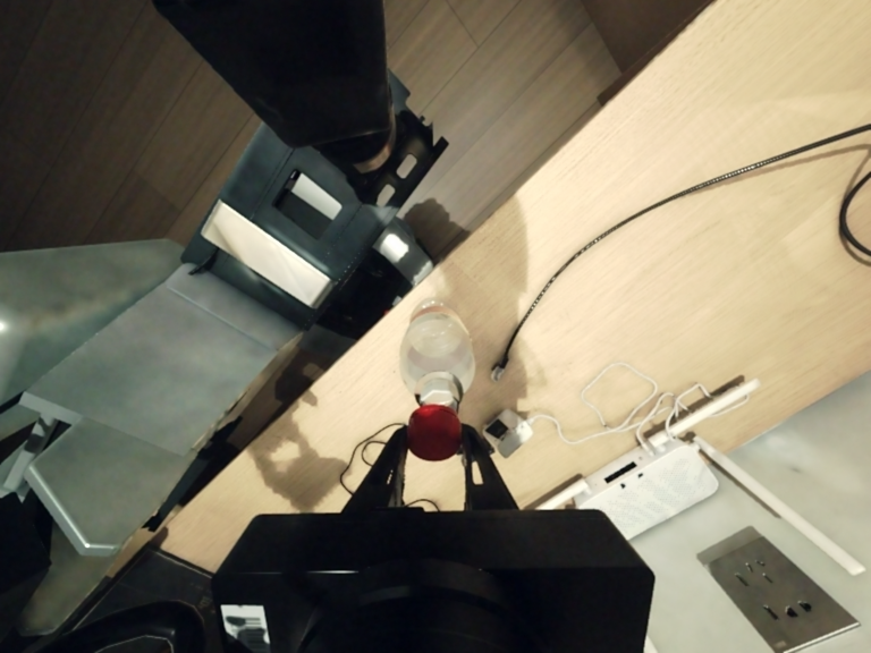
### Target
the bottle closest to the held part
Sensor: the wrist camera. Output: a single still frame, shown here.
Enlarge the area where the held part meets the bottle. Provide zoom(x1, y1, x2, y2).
zoom(380, 360, 500, 480)
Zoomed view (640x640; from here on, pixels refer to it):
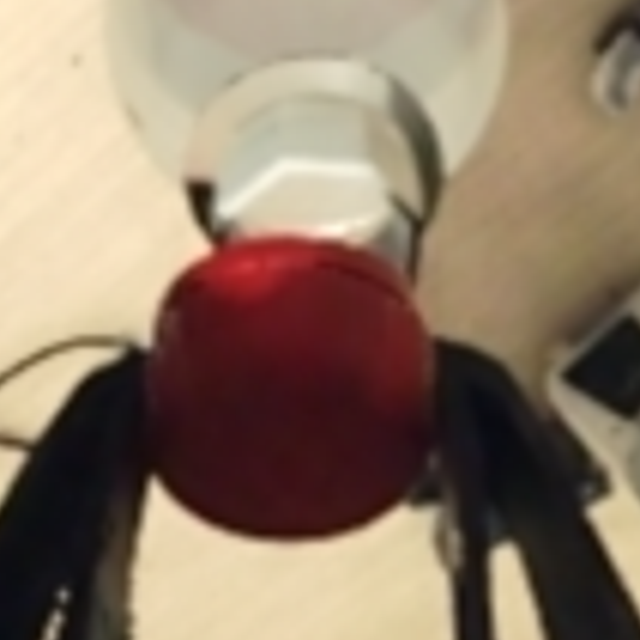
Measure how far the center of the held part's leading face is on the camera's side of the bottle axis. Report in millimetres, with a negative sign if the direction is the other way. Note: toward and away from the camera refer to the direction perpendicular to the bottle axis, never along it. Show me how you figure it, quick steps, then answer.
Leading end at (289,330), bottle at (317,254)
Gap along the axis ≈ 7.3 mm
Pushed straight on, it lands at (288,289)
Its miss has a component of 33.7 px away from the camera
Scale that way ≈ 7.37 px/mm
Offset = 33.7 / 7.37 = 4.6 mm
Answer: -4.6
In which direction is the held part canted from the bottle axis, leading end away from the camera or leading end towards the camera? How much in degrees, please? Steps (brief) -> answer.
If it were straight, the held part would be seen about 38° from end-on
It's seen about 51° from end-on
Its back end leans 51 - 38 = 13° away from the camera, so its leading end points towards the camera
Answer: towards, 13°
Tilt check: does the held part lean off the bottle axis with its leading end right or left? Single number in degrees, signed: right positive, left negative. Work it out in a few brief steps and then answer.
Leading end at (289,330)
10 mm back along its center line: (289,408)
If it were straight, that would be at (290,392)
The difference has a component of 1.9 px left
At about 9.45 px/mm, that's 1.9 / 9.45 = 0.2 mm
Its back end leans asin(0.2 / 10) = 1° that way, so its leading end points right
Answer: +1
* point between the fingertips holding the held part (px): (291,390)
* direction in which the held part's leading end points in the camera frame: [-0.01, -0.52, 0.85]
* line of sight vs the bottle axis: 35°
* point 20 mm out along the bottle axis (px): (324,372)
